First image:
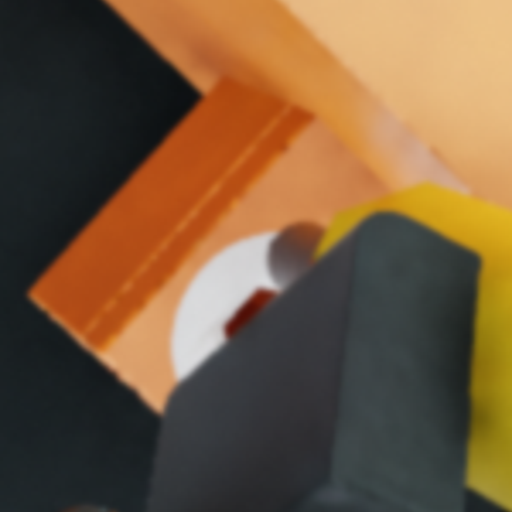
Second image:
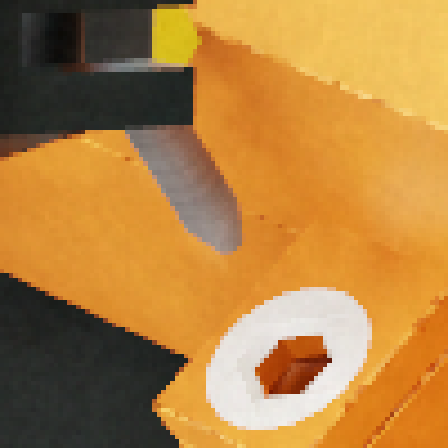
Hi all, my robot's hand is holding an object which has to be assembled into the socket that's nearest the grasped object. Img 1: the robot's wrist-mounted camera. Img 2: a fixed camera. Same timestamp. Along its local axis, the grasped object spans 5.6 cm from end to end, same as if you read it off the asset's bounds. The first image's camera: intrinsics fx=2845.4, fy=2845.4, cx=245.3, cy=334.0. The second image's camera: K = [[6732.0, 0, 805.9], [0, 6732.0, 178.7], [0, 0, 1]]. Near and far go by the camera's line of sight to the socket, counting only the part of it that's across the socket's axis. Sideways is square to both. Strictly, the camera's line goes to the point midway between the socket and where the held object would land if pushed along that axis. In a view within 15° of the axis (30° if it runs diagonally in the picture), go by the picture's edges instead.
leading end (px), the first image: [283, 250]
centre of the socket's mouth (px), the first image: [275, 339]
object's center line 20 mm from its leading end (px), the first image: [393, 301]
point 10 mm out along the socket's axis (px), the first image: [323, 371]
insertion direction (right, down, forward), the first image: [-0.30, -0.21, 0.93]
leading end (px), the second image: [231, 245]
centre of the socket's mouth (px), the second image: [287, 358]
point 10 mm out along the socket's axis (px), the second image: [237, 283]
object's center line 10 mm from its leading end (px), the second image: [182, 166]
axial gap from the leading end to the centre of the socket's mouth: 7.1 mm
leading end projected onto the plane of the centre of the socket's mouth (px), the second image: [266, 298]
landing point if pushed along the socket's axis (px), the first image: [250, 231]
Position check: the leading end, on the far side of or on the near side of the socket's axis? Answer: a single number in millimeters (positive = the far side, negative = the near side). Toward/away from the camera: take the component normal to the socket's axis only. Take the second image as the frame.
+7.8
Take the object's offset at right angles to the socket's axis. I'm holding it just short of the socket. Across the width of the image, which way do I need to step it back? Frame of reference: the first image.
To the right.
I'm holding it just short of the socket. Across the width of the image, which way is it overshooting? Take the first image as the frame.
To the left.
